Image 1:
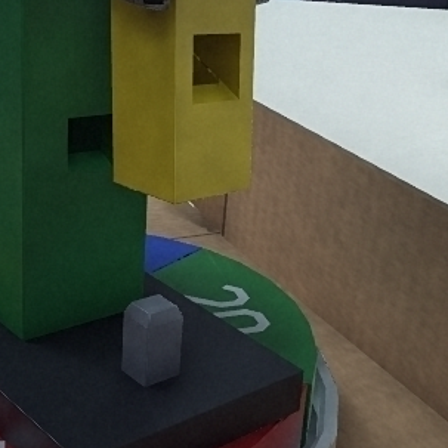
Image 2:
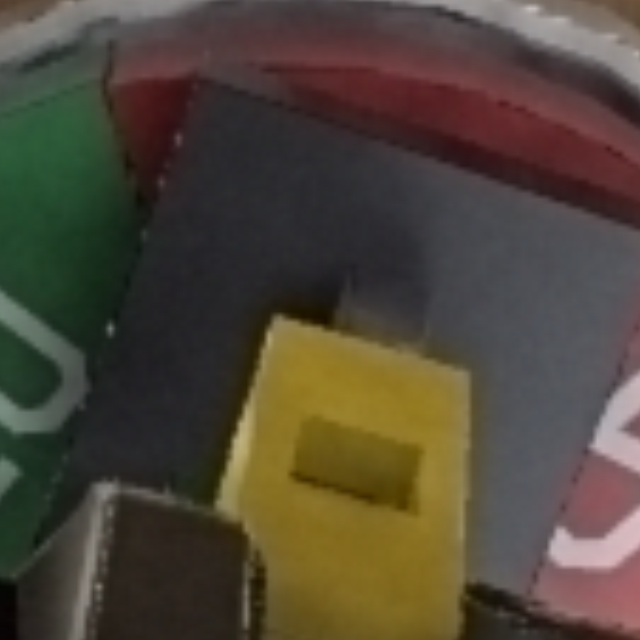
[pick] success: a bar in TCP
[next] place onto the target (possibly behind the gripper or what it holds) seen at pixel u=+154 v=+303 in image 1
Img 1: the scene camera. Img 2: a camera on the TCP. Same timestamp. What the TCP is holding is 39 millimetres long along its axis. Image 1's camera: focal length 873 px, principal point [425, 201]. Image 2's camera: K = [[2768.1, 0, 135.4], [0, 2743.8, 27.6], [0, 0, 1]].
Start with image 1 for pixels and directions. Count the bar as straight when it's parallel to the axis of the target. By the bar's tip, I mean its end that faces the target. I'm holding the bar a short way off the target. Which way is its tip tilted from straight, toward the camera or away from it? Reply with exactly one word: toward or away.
toward

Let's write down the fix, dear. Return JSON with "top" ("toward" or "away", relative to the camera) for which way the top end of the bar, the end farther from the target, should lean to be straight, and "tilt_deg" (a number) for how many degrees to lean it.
{"top": "toward", "tilt_deg": 4}

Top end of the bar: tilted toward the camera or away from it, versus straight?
Away

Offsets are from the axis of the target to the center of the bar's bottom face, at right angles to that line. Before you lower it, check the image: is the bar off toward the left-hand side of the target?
No

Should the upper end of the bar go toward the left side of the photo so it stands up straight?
No
